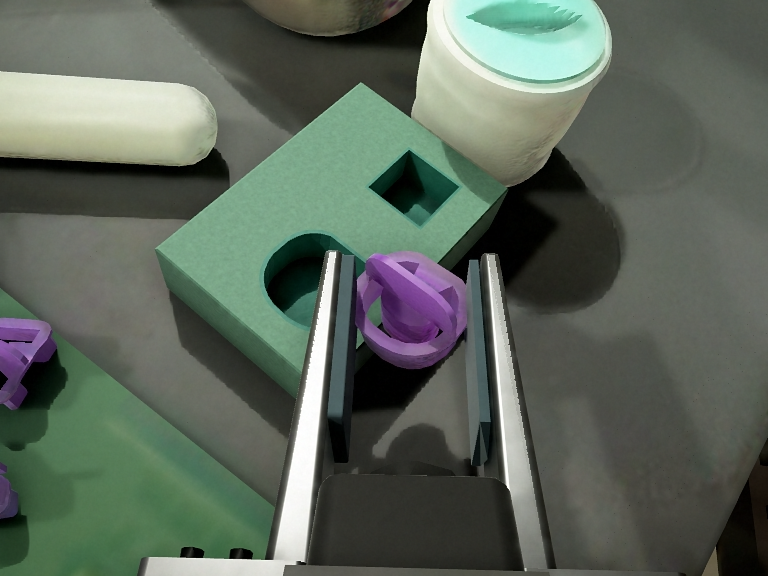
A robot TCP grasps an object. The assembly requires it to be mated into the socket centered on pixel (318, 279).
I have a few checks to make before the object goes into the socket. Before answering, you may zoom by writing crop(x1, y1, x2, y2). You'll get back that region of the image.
crop(130, 156, 550, 576)
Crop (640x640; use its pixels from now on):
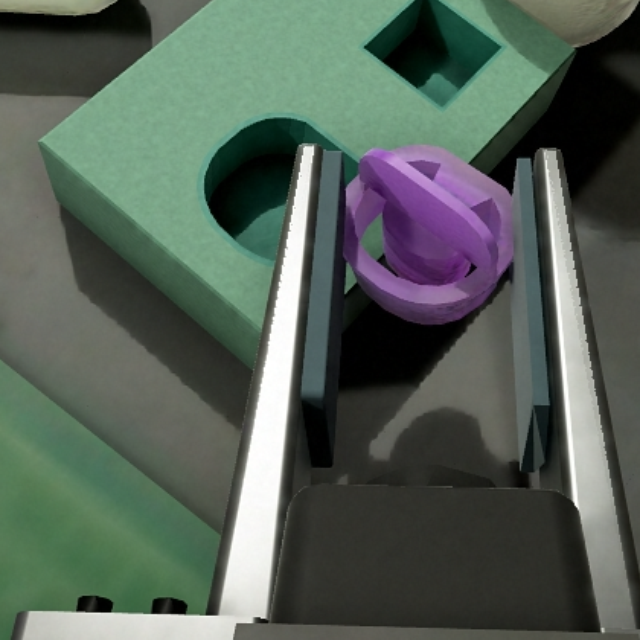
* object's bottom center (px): (426, 255)
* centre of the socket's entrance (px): (287, 187)
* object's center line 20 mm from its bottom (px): (428, 193)
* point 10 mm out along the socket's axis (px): (289, 161)
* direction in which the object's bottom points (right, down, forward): [0.02, 0.52, 0.86]
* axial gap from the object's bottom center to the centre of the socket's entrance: 12 mm
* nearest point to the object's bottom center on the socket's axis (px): (290, 156)
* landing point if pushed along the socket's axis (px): (415, 281)
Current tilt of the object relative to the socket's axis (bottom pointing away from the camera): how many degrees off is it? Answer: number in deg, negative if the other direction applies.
-2
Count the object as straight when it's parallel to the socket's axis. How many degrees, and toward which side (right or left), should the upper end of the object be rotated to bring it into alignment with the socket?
9° to the right
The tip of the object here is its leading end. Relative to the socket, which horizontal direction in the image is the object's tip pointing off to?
Right
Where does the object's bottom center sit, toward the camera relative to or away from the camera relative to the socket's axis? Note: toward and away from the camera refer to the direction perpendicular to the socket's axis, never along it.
toward
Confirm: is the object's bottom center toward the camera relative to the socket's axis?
yes
